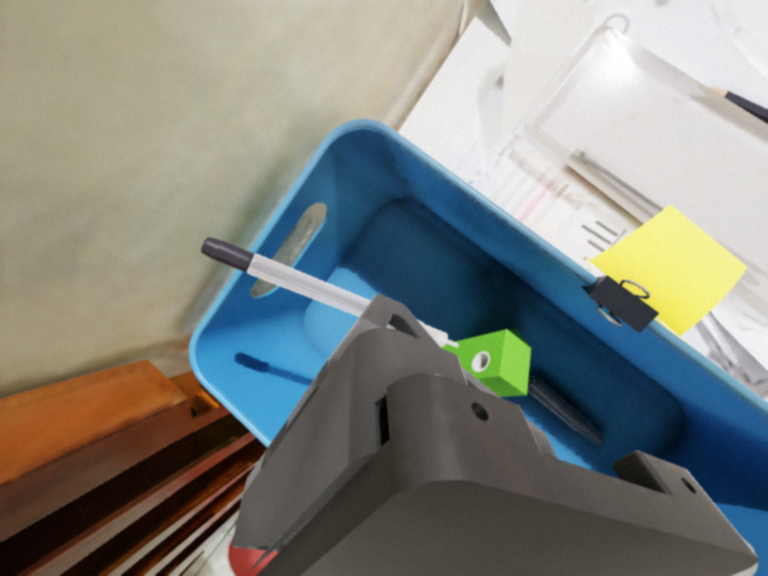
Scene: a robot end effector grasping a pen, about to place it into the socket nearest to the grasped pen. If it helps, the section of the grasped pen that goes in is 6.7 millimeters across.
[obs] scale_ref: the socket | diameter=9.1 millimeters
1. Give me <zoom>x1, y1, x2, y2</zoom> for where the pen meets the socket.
<zoom>430, 300, 540, 410</zoom>
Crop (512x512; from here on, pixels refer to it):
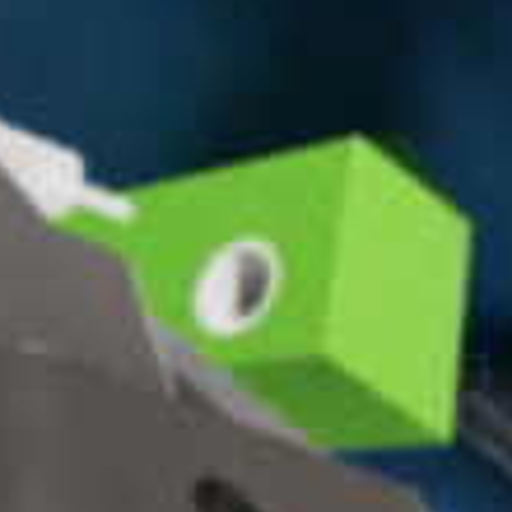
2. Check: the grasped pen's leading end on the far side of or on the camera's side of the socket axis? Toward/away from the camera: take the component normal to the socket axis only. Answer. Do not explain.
Camera's side
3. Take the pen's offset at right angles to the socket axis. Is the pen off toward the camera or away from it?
toward
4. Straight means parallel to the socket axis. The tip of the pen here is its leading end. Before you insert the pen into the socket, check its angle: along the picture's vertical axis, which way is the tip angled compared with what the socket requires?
Up
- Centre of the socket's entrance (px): (235, 286)
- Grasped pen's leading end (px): (130, 212)
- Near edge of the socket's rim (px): (260, 304)
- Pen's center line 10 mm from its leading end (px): (52, 181)
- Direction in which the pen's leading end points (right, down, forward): [0.86, 0.37, 0.35]
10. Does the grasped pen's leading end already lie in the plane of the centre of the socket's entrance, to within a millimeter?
No
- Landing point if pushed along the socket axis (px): (248, 296)
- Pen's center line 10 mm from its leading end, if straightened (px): (62, 164)
